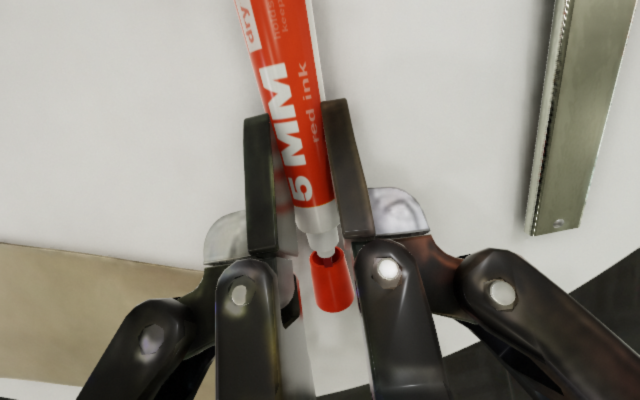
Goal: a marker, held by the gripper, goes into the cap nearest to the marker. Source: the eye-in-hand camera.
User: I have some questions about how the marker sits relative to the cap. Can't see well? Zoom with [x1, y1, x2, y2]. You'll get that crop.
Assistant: [270, 190, 390, 310]
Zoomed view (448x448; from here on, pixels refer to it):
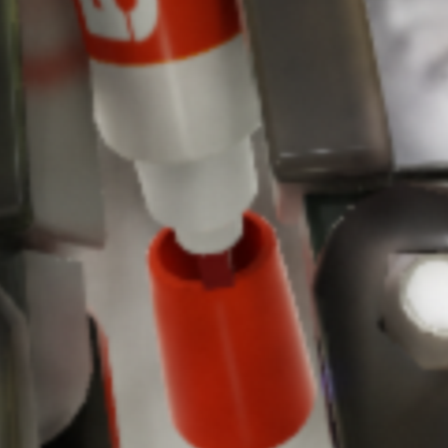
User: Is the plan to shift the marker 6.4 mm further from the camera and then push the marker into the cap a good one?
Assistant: No. Swing the marker's rear end 3 degrees further from the camera, pivoting on its leading end. Then make that move, and guide it straight in.
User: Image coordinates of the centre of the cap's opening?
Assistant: (210, 244)
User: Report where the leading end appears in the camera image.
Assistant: (218, 278)
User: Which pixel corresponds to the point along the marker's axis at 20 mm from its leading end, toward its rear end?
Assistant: (185, 122)
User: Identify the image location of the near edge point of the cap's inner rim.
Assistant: (217, 279)
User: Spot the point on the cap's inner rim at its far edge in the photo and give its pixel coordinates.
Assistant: (204, 213)
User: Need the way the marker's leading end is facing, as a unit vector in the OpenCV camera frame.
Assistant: [0.17, 0.87, 0.46]
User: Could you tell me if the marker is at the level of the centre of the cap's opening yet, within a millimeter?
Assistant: Yes
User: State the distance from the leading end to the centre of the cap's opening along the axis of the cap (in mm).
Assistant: 0.4
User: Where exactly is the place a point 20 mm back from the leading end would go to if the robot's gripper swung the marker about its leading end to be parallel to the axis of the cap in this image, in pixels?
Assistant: (185, 115)
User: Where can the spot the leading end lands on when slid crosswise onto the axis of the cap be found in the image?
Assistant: (209, 242)
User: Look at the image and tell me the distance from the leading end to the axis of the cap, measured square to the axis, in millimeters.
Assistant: 6.4
